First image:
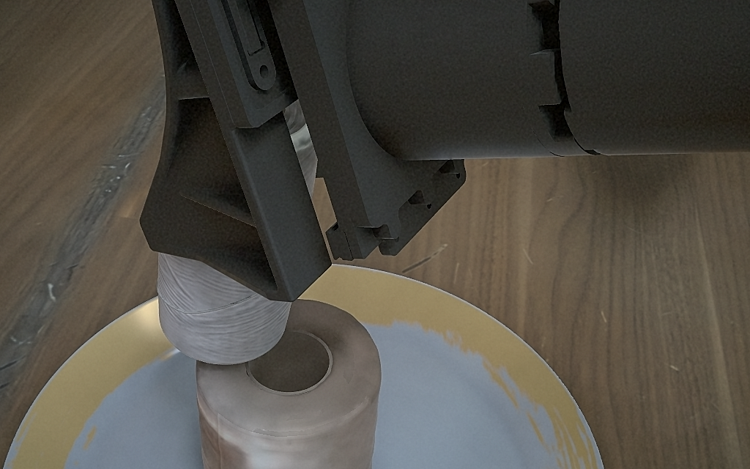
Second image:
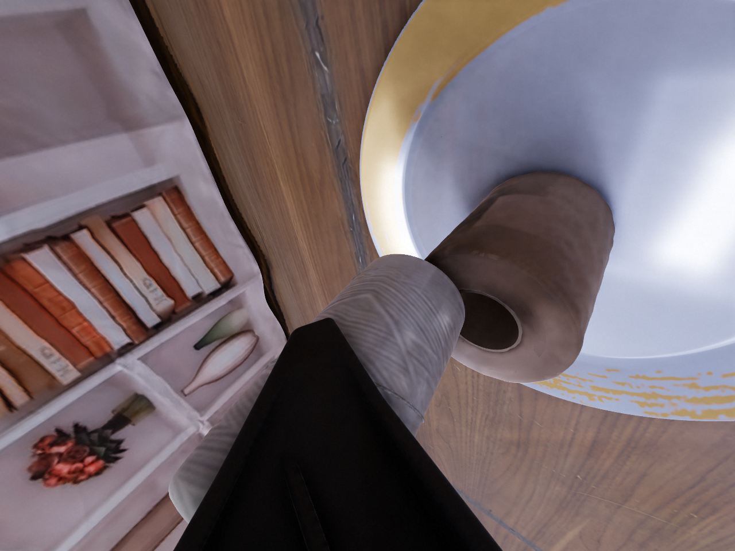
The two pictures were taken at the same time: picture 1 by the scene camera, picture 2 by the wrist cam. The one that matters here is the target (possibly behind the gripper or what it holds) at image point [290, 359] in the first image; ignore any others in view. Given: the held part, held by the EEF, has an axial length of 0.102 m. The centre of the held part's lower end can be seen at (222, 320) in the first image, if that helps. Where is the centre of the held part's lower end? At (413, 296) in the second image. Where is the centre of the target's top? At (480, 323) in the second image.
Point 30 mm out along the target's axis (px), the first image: (290, 303)
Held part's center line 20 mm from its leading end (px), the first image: (226, 284)
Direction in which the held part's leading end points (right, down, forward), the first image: [-0.18, 0.74, 0.64]
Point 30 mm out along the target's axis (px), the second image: (447, 374)
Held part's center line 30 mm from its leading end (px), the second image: (380, 343)
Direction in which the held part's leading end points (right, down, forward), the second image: [0.52, -0.57, 0.64]
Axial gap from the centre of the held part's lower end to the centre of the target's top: 6.5 mm
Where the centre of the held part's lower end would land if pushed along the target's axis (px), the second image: (420, 288)
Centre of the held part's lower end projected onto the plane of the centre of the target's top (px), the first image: (223, 332)

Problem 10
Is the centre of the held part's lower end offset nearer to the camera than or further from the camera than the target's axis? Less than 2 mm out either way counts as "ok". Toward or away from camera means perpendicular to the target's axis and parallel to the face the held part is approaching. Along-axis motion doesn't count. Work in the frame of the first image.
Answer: Further

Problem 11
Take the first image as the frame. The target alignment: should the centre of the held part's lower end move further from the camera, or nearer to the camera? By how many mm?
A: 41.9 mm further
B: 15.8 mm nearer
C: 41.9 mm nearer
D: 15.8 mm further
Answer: B

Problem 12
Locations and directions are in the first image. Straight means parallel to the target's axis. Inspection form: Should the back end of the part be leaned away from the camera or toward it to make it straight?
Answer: The back end should be leaned 2° away from the camera.

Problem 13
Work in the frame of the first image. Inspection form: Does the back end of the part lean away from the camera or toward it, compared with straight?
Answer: The back end leans 2° toward the camera.

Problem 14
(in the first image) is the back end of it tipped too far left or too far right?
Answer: right

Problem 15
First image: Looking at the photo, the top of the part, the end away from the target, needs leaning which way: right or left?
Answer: left

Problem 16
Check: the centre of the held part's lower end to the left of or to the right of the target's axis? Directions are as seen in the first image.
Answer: Left

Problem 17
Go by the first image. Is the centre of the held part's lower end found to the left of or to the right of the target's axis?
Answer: Left
